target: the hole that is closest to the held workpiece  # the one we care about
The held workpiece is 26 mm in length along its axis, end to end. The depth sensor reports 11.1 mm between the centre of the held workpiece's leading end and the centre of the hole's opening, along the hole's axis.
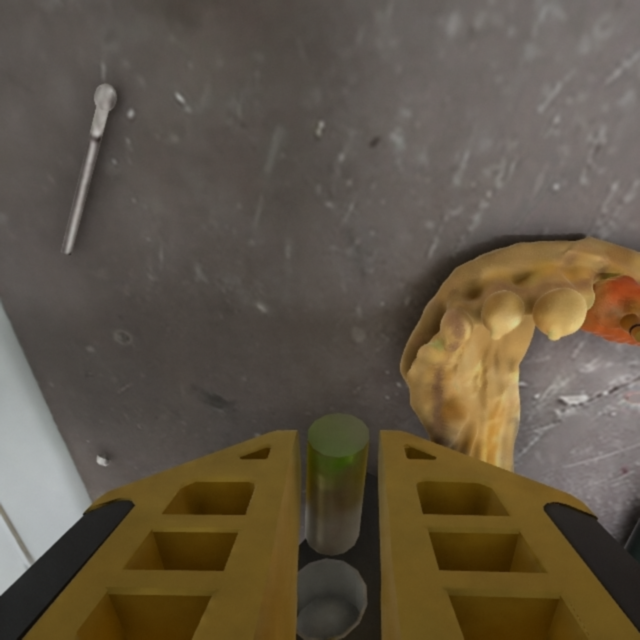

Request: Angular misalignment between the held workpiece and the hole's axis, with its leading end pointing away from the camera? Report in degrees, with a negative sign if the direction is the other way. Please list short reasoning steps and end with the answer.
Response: If it were straight, the held workpiece would be seen about 39° from end-on
It's seen about 38° from end-on
Its tail end leans 39 - 38 = 1° nearer to the camera, so its leading end points further from the camera
=> 1
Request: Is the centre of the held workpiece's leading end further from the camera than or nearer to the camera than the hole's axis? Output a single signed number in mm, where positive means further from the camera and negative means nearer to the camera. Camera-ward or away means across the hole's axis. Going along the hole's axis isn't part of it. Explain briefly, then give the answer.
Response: Leading end at (332, 530), hole at (325, 597)
Gap along the axis ≈ 11.1 mm
Pushed straight in, it lands at (334, 564)
Its miss has a component of 32.1 px further from the camera
Scale that way ≈ 4.41 px/mm
Offset = 32.1 / 4.41 = 7.3 mm
=> 7.3
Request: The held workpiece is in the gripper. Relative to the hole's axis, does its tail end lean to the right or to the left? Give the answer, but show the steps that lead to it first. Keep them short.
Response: Leading end at (332, 530)
20 mm back along its center line: (336, 460)
If it were straight, that would be at (327, 459)
The difference has a component of 8.7 px to the right
At about 5.27 px/mm, that's 8.7 / 5.27 = 1.7 mm
Its tail end leans asin(1.7 / 20) = 5° that way, so its leading end points to the left
=> right
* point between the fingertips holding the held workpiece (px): (339, 446)
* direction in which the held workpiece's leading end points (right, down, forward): [-0.03, 0.87, 0.49]
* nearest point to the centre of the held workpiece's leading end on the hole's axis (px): (322, 562)
